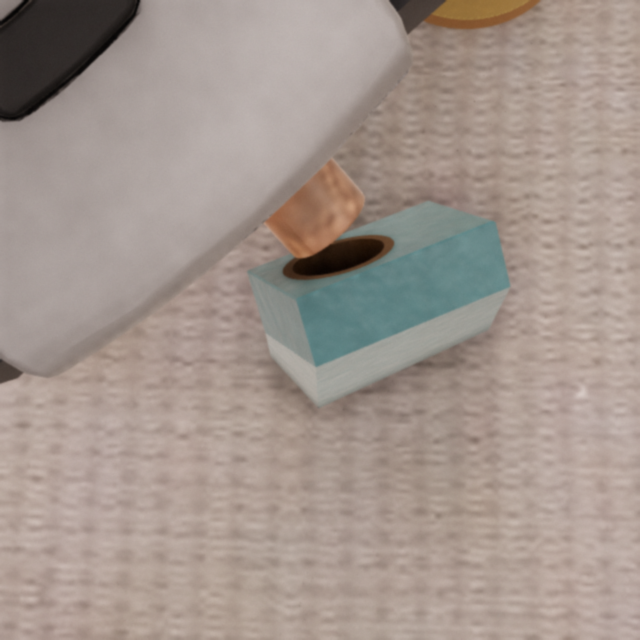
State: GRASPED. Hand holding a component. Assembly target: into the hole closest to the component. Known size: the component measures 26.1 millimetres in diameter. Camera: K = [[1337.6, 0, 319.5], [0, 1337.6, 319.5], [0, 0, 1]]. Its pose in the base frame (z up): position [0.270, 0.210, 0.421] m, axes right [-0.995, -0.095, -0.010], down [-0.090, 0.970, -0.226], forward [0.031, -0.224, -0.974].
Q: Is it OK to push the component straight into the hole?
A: No. Swing the component's rear end 25° right and 4° to the far side, pivoting on its leading end. Then slide it straight in.

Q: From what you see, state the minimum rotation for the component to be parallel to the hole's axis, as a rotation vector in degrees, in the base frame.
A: [7, -12, -21]

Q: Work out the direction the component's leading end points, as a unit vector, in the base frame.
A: [-0.68, 0.52, -0.51]
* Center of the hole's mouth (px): [338, 256]
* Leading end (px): [329, 226]
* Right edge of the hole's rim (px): [384, 243]
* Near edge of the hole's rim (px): [342, 270]
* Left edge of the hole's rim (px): [292, 269]
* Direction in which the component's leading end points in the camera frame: [0.64, 0.68, 0.35]
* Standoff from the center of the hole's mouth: 9.1 mm
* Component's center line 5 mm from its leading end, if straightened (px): [325, 209]
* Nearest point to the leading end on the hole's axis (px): [329, 226]
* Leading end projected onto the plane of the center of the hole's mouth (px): [338, 256]
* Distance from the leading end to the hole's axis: 0.4 mm
